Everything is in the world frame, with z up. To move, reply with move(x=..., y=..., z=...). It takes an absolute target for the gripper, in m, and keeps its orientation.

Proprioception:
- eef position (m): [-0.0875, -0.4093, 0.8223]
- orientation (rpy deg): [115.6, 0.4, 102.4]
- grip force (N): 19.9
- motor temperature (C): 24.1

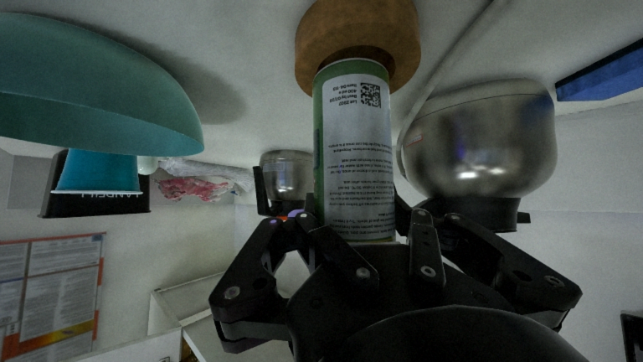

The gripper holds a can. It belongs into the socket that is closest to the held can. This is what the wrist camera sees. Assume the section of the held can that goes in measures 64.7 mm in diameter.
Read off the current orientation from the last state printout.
[115.6, 0.4, 102.4]
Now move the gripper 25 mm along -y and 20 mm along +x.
move(x=-0.0675, y=-0.4343, z=0.8223)
